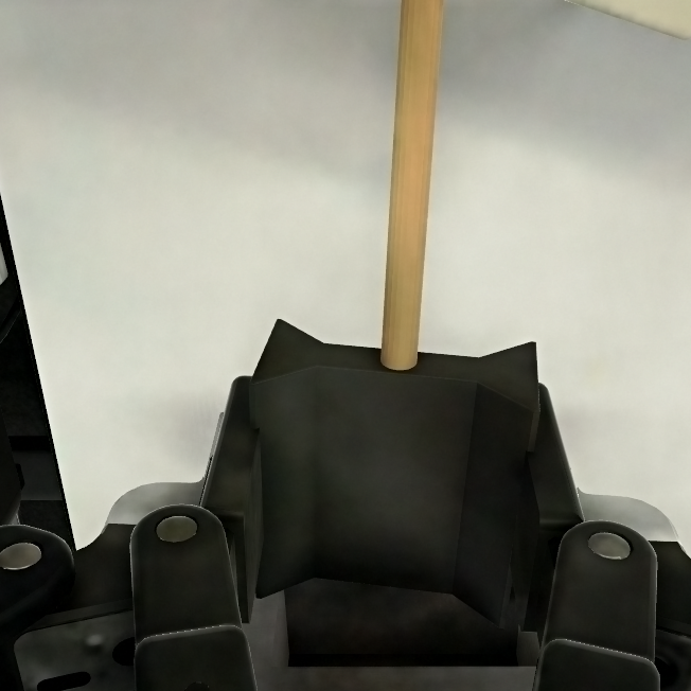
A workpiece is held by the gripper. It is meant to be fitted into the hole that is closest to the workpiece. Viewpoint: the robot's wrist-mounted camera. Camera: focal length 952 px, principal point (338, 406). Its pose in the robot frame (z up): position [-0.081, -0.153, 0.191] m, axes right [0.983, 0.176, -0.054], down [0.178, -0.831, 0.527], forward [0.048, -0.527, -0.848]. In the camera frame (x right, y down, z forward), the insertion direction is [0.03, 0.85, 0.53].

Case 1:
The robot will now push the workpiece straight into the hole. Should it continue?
No. Swing the workpiece's tail end 3° left, pivoting on its leading end. Twist it 7° counterclockwise, as seen from its tail end. Move the workpiece 3.6 mm right. Then guide it straight in.
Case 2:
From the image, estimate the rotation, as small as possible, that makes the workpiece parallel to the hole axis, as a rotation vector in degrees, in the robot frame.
[-1, 0, 3]
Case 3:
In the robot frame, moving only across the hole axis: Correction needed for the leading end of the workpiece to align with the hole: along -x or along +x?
+x
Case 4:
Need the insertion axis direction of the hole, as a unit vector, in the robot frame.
[0.21, -0.98, 0.00]
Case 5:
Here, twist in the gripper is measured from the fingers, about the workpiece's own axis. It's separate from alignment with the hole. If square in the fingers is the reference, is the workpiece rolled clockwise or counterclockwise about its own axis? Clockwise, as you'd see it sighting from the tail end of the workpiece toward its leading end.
Clockwise
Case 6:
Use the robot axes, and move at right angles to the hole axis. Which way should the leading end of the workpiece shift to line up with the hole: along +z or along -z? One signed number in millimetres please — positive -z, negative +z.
0.0
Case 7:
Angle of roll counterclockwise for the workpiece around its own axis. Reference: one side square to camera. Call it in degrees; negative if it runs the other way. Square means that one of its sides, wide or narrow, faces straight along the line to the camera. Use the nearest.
-3
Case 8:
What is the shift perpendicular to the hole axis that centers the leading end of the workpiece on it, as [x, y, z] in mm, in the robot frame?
[3.5, 0.7, 0.0]
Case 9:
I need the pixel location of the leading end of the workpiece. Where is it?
(384, 573)
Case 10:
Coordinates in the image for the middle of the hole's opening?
(404, 613)
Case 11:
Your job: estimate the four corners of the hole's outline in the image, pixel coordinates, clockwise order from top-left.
(282, 568), (524, 566), (544, 666), (270, 666)
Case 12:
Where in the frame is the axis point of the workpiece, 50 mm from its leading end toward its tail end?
(401, 324)
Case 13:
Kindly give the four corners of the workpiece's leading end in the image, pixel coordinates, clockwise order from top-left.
(279, 523), (504, 549), (504, 631), (256, 600)
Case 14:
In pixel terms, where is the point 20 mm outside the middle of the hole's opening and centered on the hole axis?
(405, 527)
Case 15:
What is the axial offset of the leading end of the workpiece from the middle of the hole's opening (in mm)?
9.5 mm
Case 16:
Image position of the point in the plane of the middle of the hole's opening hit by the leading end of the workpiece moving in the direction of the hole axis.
(385, 613)
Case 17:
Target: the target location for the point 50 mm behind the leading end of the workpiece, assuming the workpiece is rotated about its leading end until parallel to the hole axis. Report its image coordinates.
(382, 320)
